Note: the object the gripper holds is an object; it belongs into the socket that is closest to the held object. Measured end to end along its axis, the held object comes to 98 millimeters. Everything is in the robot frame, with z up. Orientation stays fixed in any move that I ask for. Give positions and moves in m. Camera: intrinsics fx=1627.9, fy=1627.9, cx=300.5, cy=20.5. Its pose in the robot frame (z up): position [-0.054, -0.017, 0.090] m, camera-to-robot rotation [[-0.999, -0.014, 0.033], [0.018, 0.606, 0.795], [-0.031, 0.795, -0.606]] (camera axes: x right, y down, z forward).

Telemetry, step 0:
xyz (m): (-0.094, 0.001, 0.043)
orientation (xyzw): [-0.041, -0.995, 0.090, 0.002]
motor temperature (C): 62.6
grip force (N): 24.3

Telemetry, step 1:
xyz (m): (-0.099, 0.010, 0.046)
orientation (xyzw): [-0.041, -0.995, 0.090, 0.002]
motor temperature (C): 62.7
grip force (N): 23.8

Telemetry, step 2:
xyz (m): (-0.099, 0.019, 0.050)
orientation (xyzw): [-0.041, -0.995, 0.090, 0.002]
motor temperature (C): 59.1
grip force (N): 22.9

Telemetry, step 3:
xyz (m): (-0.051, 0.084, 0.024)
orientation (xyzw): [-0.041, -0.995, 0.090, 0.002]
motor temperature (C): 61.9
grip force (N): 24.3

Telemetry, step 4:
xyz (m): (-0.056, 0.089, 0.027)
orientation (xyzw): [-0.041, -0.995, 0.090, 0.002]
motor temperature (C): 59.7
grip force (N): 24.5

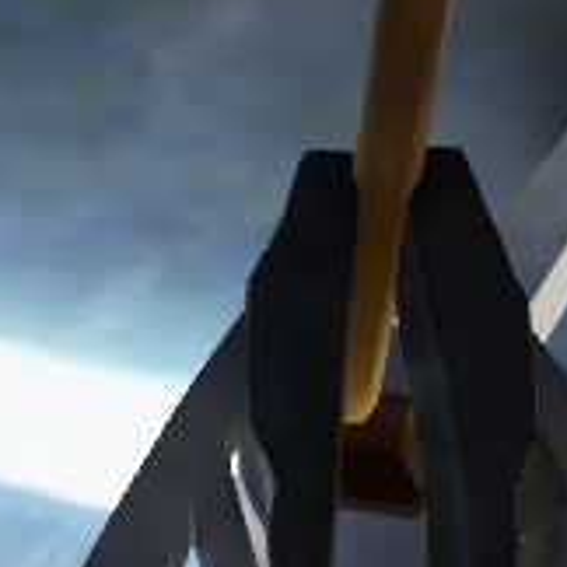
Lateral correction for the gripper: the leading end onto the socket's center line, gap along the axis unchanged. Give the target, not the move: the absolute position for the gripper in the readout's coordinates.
(-0.059, 0.089, 0.028)

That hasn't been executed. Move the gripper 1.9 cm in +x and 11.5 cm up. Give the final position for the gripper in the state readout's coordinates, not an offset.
(-0.037, 0.089, 0.142)
